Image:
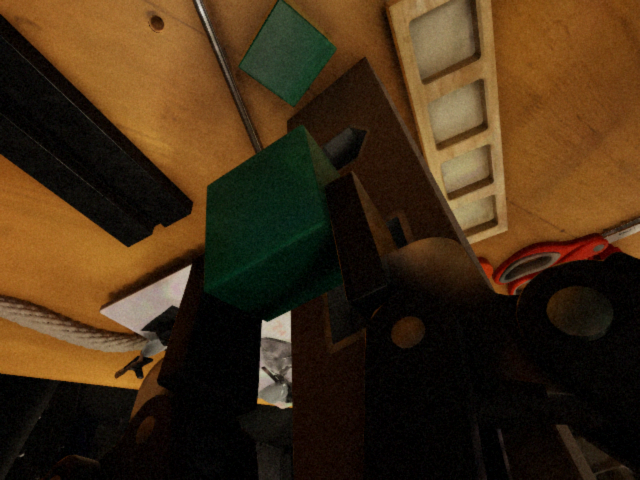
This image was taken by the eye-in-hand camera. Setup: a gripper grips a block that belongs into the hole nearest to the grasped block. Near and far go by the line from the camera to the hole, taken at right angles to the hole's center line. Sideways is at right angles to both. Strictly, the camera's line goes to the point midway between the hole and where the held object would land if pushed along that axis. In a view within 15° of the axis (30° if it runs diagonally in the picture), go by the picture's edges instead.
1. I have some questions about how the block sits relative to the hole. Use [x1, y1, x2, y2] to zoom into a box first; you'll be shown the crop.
[190, 110, 550, 470]
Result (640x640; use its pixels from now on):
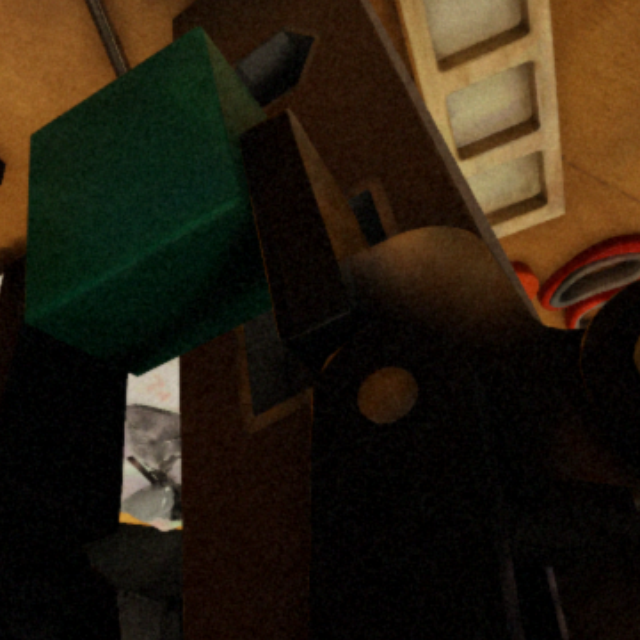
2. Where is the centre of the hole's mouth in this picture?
[314, 296]
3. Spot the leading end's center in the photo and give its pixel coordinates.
[208, 244]
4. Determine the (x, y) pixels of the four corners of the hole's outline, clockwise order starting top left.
[236, 266], [369, 188], [422, 337], [253, 416]
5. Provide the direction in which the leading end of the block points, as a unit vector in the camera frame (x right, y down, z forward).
[0.49, 0.45, 0.75]
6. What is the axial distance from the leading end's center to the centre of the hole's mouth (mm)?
25.7 mm
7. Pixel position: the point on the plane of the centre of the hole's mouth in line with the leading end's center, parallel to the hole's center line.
[299, 316]
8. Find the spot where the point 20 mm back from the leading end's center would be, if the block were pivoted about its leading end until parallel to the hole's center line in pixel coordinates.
[117, 170]
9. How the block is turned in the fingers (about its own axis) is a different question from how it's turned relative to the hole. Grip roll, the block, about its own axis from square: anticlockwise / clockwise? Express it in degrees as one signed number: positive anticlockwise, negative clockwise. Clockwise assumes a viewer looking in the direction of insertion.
-1.3
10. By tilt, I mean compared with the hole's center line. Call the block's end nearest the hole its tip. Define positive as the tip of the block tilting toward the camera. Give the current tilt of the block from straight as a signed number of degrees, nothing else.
-12.5
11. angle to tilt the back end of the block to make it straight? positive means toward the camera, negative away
-12.5°
